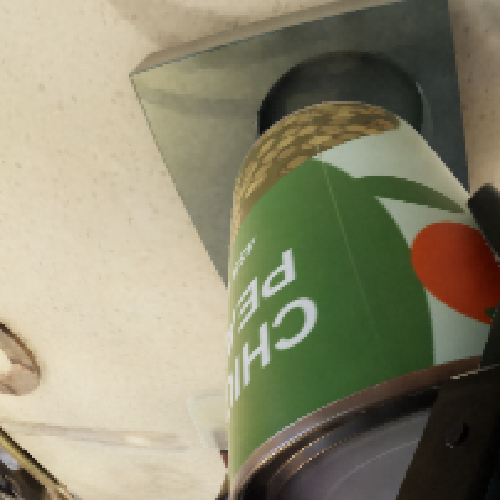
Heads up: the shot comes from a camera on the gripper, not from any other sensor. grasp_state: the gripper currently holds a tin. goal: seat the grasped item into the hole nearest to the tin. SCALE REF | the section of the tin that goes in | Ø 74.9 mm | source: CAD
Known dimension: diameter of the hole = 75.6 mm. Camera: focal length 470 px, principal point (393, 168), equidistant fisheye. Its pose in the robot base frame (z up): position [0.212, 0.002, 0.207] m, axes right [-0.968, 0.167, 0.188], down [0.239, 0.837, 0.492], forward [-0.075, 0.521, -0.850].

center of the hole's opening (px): (345, 137)
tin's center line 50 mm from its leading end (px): (367, 290)
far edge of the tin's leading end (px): (355, 277)
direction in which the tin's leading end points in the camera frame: [-0.26, -0.43, 0.86]
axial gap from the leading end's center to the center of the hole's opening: 36.6 mm
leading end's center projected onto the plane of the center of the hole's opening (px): (330, 152)

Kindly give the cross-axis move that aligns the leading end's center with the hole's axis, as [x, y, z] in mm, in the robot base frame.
[-7.5, -5.4, 0.0]

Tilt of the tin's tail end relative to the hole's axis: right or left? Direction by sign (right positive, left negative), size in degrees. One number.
4

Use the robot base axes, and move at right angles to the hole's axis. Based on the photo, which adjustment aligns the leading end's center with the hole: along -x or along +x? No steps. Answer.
-x

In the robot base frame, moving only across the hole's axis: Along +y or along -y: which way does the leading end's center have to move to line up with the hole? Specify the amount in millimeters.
-y, 5.4 mm

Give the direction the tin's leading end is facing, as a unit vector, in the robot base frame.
[0.08, 0.05, -1.00]

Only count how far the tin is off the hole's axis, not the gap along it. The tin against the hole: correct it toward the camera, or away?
toward the camera

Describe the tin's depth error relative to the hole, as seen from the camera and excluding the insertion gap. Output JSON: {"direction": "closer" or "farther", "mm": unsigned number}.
{"direction": "farther", "mm": 5.9}

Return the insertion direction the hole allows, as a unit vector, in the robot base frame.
[0.00, 0.00, -1.00]

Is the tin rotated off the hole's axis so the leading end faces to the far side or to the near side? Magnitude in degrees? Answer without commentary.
far side, 3 degrees

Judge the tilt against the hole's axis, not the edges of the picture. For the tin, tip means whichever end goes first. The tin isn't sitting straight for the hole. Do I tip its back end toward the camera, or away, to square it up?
Away
